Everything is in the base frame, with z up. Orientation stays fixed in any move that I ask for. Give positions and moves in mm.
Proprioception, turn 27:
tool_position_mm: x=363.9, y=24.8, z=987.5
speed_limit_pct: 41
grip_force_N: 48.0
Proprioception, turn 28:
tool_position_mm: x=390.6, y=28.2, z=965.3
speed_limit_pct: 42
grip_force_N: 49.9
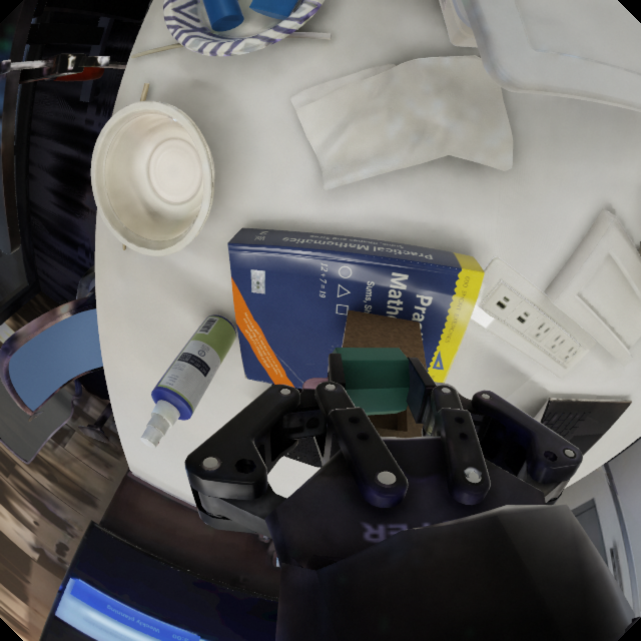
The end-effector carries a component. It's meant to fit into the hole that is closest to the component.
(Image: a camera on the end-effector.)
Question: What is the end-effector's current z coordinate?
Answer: 965.3 mm
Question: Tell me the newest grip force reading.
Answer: 49.9 N
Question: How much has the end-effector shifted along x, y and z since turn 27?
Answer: x=26.7, y=3.4, z=-22.2
